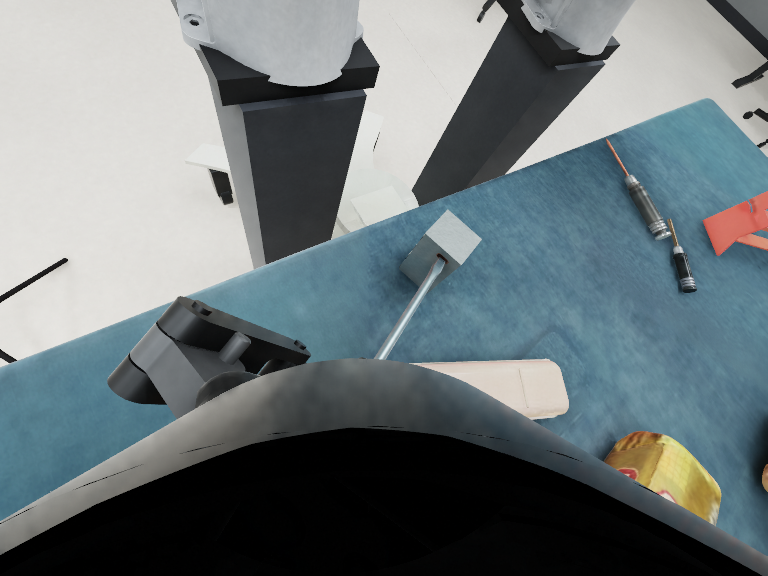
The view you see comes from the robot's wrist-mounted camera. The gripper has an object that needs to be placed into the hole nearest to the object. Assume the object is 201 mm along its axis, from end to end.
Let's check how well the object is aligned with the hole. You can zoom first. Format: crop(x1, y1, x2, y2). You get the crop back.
crop(390, 200, 490, 300)
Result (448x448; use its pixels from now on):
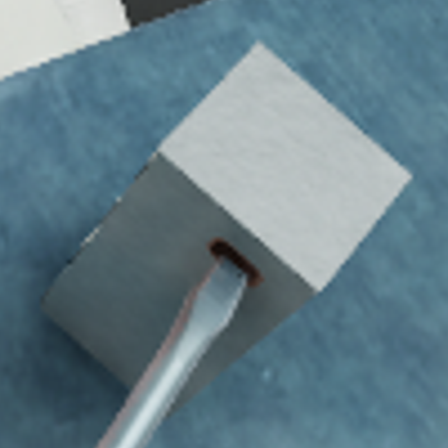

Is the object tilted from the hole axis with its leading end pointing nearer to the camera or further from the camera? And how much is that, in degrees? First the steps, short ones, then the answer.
Leading end at x=234, y=267
30 mm back along its center line: x=162, y=384
If it were straight, that would be at x=135, y=382
The difference has a component of 13.6 px nearer to the camera
At about 3.35 px/mm, that's 13.6 / 3.35 = 4.1 mm
Its rear end leans asin(4.1 / 30) = 8° that way, so its leading end points further from the camera
Answer: Further, 8°

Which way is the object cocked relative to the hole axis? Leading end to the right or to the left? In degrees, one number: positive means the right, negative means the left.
-6

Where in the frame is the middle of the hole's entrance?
x=235, y=262

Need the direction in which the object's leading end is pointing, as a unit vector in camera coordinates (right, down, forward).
[0.48, -0.66, 0.57]

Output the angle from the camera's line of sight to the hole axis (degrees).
52°

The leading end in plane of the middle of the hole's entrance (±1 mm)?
Yes

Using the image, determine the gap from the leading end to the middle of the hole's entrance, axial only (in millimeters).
0.7 mm

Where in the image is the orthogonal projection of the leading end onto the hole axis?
x=233, y=265

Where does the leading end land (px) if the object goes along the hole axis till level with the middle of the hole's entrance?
x=236, y=264
